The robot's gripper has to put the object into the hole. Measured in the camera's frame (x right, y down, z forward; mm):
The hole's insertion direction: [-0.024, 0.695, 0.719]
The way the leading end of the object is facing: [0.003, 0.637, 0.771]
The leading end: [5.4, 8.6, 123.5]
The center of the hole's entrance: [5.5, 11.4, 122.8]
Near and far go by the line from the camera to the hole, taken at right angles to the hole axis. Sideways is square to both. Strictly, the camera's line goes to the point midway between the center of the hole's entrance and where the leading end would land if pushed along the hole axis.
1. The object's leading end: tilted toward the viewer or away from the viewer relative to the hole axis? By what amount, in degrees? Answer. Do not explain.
Away, 5°
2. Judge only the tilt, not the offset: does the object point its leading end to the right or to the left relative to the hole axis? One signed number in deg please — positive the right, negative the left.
1
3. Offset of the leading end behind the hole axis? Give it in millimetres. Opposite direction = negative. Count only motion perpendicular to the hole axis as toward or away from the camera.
2.5
